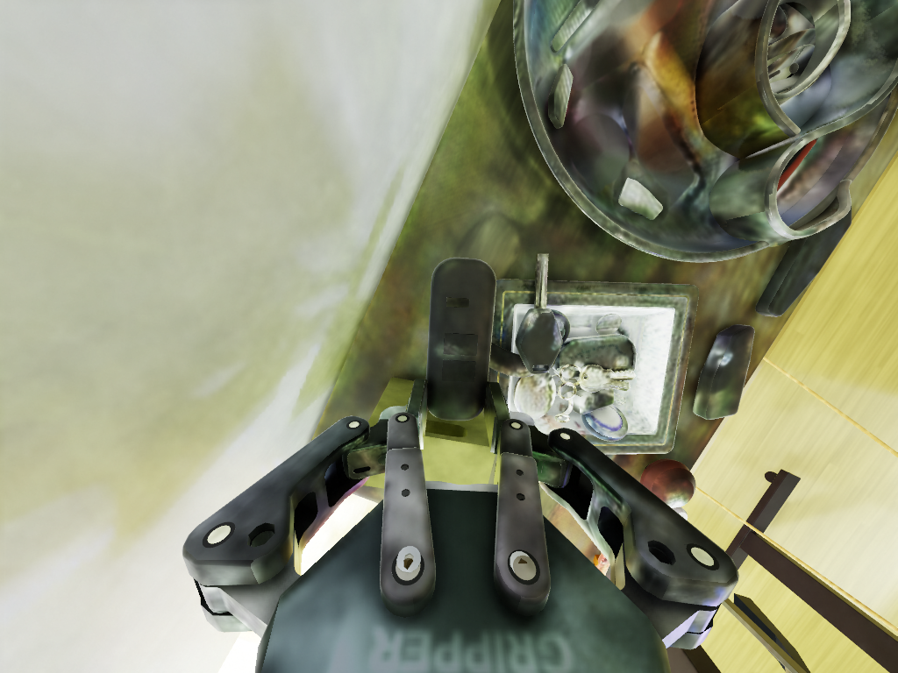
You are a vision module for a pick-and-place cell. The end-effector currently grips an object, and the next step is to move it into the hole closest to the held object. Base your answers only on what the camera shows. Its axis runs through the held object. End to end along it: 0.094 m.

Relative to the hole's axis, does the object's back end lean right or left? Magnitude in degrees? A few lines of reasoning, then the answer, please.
Leading end at (454, 419)
50 mm back along its center line: (459, 337)
If it were straight, that would be at (472, 338)
The difference has a component of 12.6 px left
At about 1.75 px/mm, that's 12.6 / 1.75 = 7.2 mm
Its back end leans asin(7.2 / 50) = 8° that way, so its leading end points right
So: Left, 8°
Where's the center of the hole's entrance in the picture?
(437, 427)
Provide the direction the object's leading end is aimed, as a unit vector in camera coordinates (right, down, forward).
[-0.06, 0.99, 0.15]
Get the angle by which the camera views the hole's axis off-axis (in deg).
63°
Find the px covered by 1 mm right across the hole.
1.7
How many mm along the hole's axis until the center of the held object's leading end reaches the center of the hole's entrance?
7.3 mm
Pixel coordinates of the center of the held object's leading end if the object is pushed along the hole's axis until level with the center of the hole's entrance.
(451, 430)
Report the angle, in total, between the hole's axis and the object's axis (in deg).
8°
